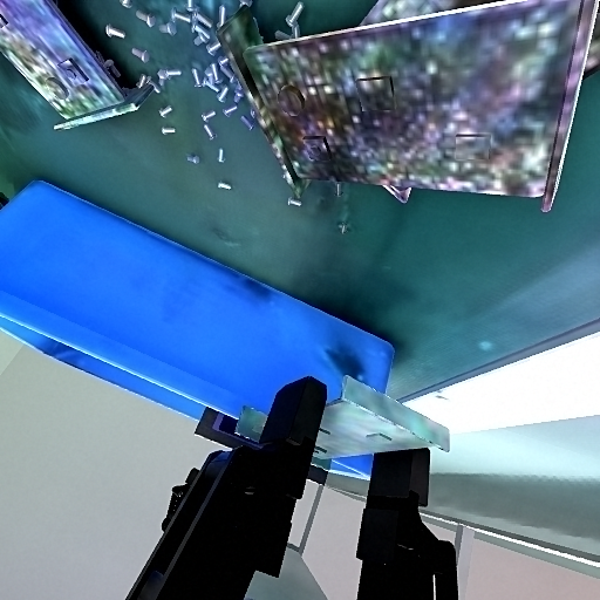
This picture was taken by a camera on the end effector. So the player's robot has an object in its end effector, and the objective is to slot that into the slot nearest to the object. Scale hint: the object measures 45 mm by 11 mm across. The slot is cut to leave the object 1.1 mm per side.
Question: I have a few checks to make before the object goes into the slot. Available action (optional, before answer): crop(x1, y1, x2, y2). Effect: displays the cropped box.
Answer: crop(90, 320, 360, 590)
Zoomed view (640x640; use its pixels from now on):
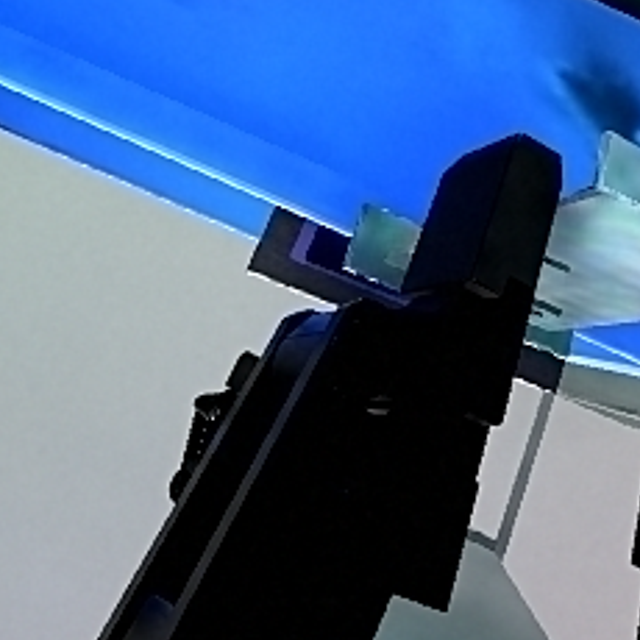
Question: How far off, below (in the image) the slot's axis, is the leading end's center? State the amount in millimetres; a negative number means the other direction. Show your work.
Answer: Leading end at [466, 283], slot at [416, 270]
Gap along the axis ≈ 46.6 mm
Pushed straight in, it lands at [422, 286]
Its miss has a component of 16.2 px down in the image
Scale that way ≈ 4.86 px/mm
Offset = 16.2 / 4.86 = 3.3 mm
Answer: +3.3
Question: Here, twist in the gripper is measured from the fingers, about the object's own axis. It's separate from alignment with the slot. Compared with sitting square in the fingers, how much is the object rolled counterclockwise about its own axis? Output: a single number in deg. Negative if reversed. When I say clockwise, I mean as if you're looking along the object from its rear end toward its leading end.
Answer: +3
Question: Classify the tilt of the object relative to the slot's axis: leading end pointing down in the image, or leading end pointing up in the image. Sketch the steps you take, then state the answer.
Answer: Leading end at [466, 283]
30 mm back along its center line: [569, 261]
If it were straight, that would be at [509, 280]
The difference has a component of 19.5 px up in the image
At about 7.45 px/mm, that's 19.5 / 7.45 = 2.6 mm
Its rear end leans asin(2.6 / 30) = 5° that way, so its leading end points down in the image
Answer: down
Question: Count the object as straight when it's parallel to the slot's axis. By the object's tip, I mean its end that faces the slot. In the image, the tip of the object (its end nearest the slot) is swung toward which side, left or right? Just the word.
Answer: left
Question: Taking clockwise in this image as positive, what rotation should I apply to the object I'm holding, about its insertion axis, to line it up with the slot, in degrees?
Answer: +2°
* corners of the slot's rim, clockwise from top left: [329, 200], [523, 280], [504, 340], [303, 259]
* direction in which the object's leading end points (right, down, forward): [-0.53, 0.39, 0.75]
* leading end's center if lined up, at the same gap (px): [458, 262]
